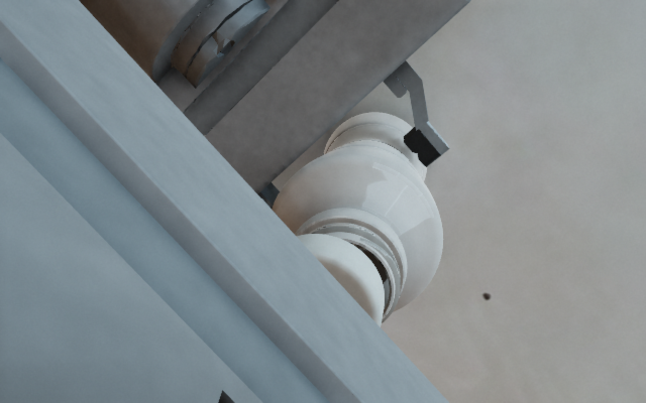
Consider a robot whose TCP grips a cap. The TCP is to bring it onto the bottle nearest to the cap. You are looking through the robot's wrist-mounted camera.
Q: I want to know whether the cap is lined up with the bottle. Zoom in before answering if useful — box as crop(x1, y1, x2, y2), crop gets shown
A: crop(160, 123, 440, 403)
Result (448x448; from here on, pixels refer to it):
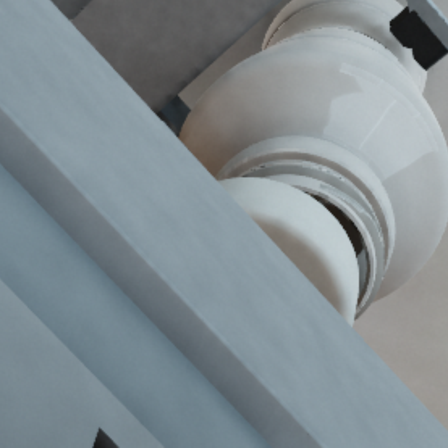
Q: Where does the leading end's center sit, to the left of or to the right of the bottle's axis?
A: left
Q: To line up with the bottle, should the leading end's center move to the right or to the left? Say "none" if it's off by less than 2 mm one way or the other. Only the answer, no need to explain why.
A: right
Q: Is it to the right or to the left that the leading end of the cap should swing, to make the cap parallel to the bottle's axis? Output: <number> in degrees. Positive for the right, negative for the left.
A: -1.0
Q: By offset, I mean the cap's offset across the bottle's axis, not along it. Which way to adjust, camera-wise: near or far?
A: Near.
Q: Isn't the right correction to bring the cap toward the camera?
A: Yes
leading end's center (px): [254, 273]
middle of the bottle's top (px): [286, 265]
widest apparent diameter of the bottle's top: 177 px
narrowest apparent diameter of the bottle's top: 155 px
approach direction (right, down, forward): [0.16, -0.30, 0.94]
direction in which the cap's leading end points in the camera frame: [0.18, -0.29, 0.94]
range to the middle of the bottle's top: 14.7 cm
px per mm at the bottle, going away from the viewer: 4.7
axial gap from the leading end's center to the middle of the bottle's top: 0.32 cm
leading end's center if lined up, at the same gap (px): [284, 273]
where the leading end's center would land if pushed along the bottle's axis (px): [257, 265]
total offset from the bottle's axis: 0.56 cm
